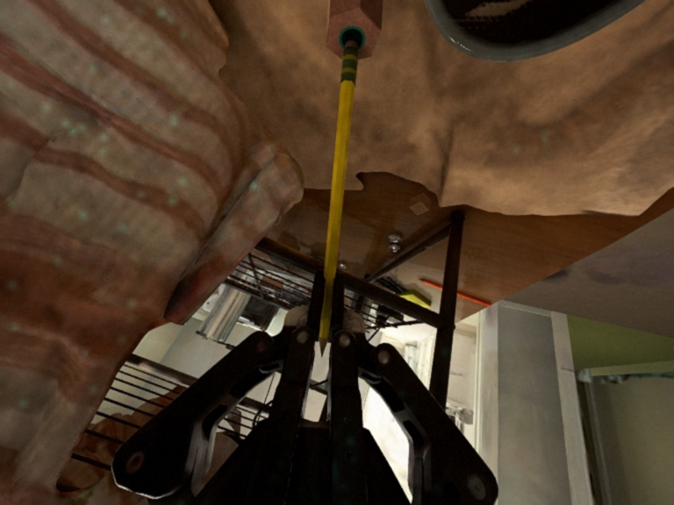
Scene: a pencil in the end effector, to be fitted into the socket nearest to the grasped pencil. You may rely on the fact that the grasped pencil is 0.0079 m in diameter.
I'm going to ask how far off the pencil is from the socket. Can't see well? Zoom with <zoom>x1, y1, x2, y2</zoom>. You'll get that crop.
<zoom>310, 10, 420, 120</zoom>
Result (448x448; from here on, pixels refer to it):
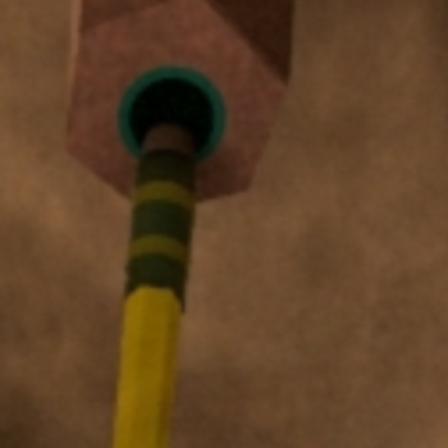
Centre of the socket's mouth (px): [171, 121]
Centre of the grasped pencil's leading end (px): [170, 137]
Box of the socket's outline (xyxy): [128, 77, 215, 160]
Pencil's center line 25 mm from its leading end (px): [147, 369]
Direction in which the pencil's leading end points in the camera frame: [0.10, -0.97, -0.21]
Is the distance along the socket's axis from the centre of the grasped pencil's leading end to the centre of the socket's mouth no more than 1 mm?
Yes
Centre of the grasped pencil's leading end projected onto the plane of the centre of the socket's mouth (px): [170, 133]
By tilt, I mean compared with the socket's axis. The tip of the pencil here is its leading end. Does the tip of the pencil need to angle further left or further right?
Further left
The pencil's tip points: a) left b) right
b
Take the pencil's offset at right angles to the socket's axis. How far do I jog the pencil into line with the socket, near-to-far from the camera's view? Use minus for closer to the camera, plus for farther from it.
-2 mm
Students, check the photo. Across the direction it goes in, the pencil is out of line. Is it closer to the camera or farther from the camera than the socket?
Farther
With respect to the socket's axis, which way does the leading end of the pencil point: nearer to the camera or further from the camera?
Nearer
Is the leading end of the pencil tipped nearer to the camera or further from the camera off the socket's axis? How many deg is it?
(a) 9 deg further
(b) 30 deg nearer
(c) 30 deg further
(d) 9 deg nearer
d
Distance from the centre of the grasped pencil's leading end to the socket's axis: 2 mm
